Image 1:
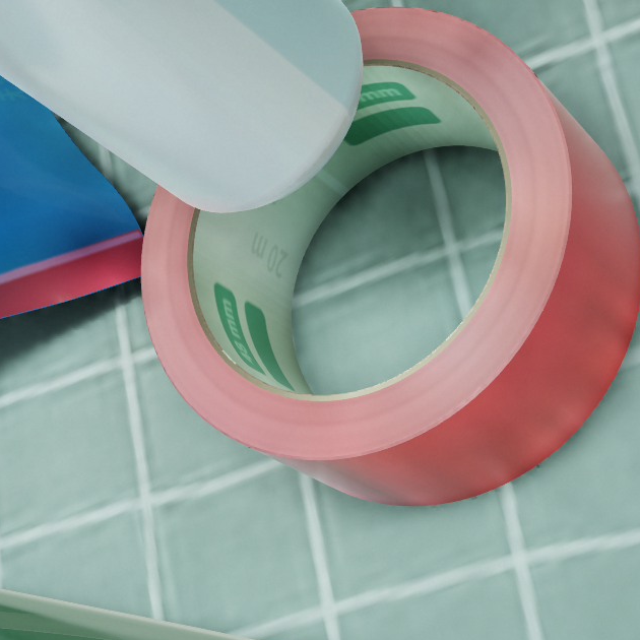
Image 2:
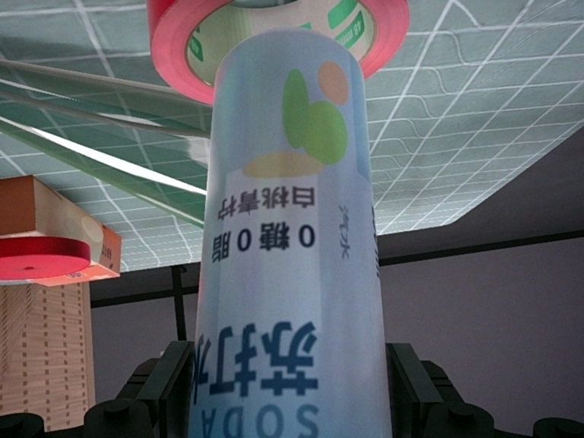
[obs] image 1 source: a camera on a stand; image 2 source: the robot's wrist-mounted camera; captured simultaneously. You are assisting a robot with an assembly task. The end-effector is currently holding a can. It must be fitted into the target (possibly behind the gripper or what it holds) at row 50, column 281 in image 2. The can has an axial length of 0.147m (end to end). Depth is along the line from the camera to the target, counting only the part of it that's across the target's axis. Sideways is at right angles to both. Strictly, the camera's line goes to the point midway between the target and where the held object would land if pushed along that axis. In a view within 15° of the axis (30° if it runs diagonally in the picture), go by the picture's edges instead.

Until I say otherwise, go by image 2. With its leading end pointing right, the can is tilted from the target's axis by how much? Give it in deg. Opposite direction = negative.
7
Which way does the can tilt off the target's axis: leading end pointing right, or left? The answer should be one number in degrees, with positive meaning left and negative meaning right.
-7
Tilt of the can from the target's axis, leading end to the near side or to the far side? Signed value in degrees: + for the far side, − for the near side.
12
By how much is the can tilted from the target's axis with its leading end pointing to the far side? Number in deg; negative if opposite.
12
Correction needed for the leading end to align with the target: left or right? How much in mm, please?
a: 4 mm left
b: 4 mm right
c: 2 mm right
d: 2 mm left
d
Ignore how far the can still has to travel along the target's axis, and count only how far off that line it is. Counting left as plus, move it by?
2 mm
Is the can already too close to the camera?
Yes
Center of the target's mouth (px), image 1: [341, 226]
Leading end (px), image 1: [280, 116]
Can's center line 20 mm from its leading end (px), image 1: [218, 68]
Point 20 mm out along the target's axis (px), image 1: [298, 193]
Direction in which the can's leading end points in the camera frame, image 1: [0.64, 0.38, 0.67]
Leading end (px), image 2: [289, 70]
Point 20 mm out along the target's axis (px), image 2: [288, 96]
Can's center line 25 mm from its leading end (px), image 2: [289, 129]
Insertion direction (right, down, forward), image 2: [-0.15, -0.96, 0.25]
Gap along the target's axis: 20 mm
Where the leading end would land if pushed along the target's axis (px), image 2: [281, 22]
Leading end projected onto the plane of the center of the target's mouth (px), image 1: [323, 151]
